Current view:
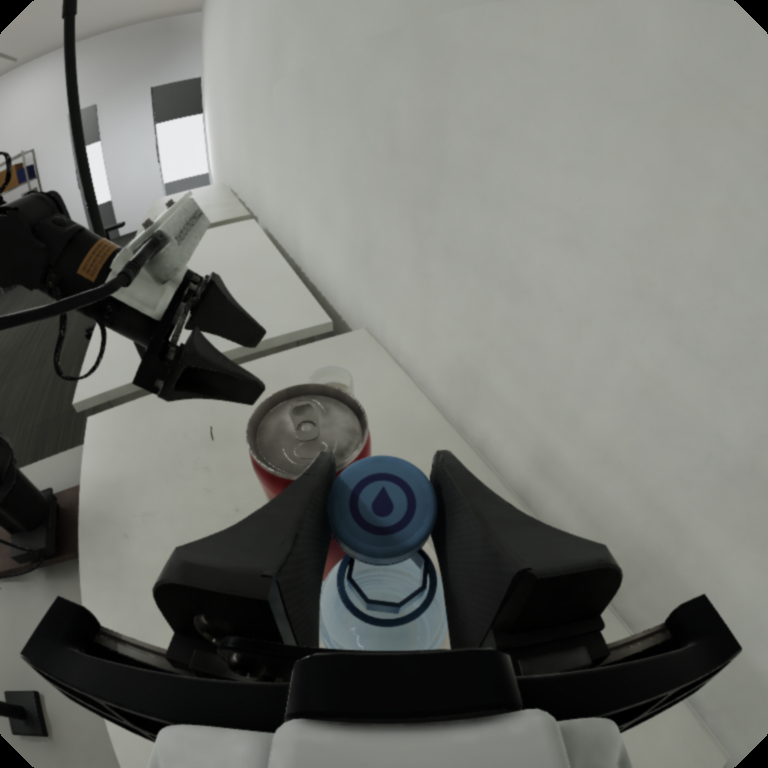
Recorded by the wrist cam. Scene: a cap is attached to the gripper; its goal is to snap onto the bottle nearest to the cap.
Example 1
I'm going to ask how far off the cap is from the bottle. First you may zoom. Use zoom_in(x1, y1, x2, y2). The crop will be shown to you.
zoom_in(300, 430, 550, 680)
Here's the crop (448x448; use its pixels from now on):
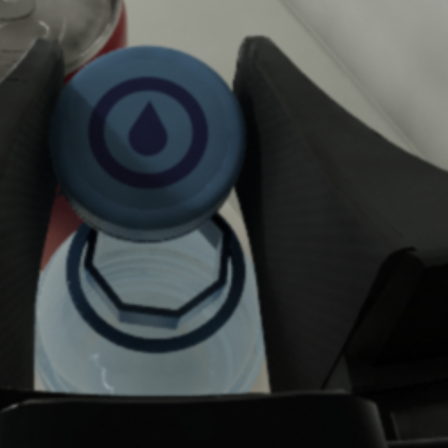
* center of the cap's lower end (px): (146, 154)
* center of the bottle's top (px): (158, 248)
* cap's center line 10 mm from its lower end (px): (147, 137)
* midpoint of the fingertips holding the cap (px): (146, 94)
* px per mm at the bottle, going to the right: 6.0
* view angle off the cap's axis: 16°
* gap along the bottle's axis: 6 mm
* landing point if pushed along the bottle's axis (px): (145, 170)
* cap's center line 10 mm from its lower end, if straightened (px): (147, 126)
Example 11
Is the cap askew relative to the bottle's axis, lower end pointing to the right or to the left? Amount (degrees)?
left, 1°
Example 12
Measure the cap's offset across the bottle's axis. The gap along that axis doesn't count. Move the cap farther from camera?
No
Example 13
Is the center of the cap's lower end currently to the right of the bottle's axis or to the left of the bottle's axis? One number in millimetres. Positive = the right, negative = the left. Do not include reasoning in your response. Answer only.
-3
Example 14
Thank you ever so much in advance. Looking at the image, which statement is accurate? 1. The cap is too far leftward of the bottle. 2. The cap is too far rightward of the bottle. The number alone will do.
1
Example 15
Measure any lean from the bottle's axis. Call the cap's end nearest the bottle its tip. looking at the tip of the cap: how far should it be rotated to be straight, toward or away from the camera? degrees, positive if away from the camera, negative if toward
-11°
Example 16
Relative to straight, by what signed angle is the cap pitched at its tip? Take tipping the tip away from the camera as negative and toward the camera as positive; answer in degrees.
-11°
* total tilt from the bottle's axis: 11°
